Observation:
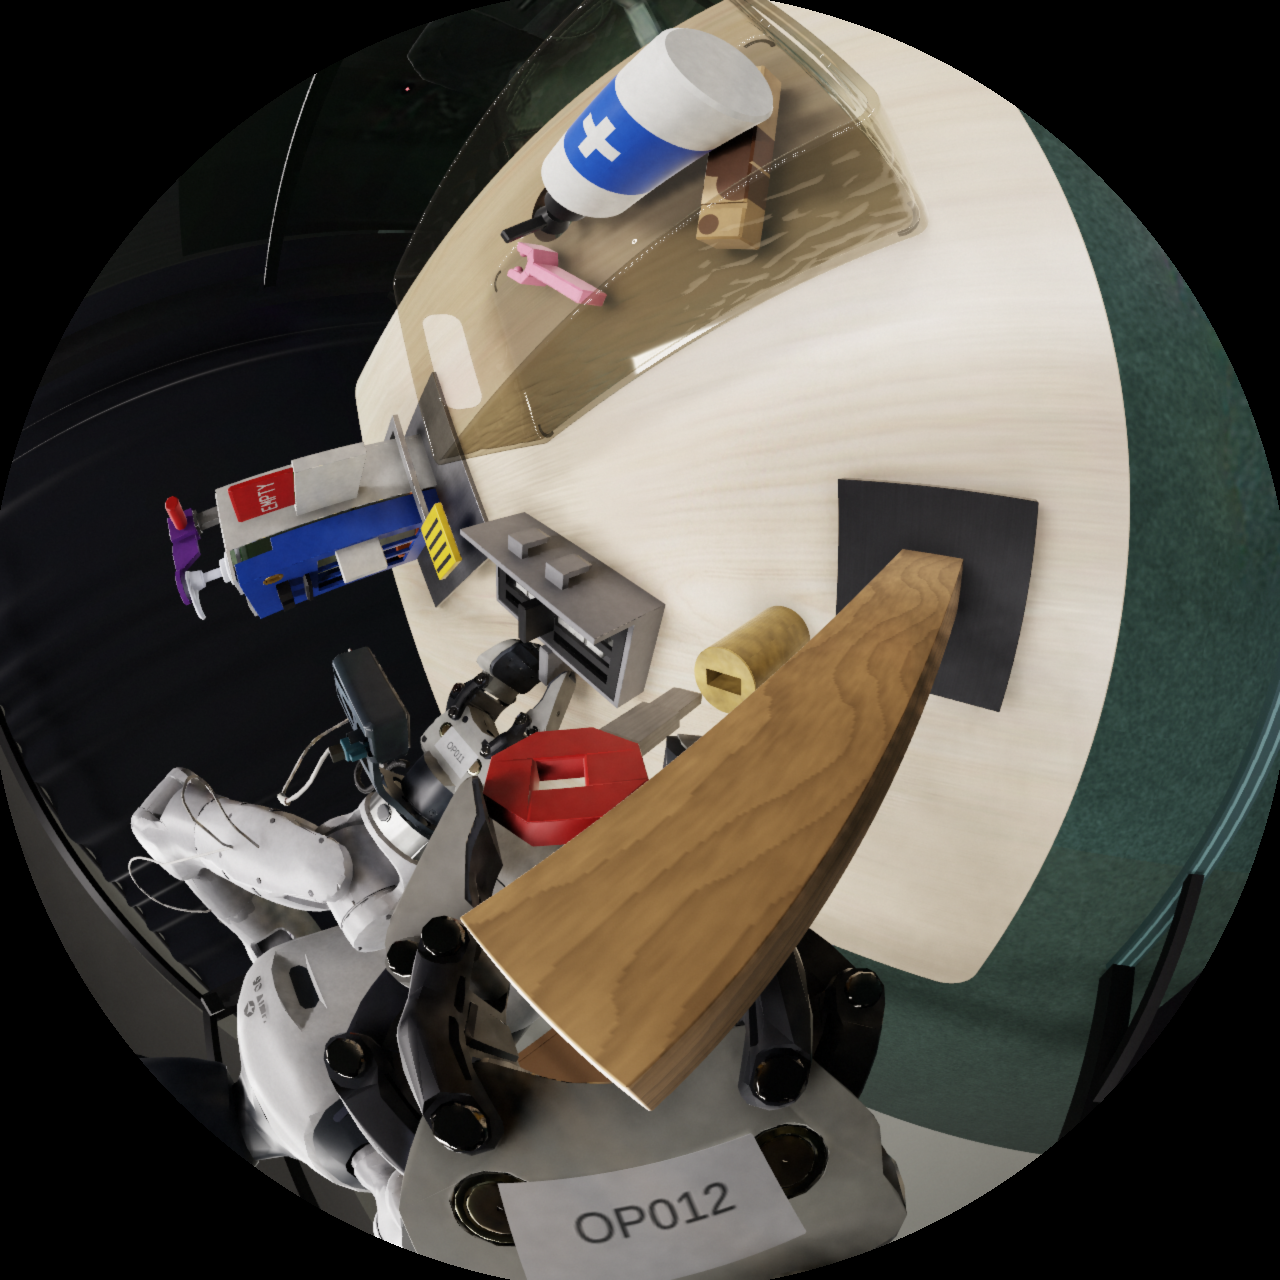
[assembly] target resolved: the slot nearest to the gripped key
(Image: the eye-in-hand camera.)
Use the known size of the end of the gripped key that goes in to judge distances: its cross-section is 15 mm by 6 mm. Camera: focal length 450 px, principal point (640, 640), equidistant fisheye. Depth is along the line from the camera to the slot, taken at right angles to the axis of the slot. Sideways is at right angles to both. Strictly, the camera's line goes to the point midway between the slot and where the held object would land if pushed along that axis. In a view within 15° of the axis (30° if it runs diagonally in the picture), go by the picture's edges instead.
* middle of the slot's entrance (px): (723, 681)
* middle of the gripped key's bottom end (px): (690, 692)
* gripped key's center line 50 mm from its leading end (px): (601, 755)
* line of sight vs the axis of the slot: 45°
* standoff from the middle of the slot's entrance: 17.0 mm
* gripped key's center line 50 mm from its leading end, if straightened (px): (589, 764)

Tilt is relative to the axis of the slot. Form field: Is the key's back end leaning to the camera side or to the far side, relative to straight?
The back end leans 10° to the camera side.

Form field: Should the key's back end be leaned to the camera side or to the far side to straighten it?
The back end should be leaned 10° to the far side.
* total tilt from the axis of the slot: 10°
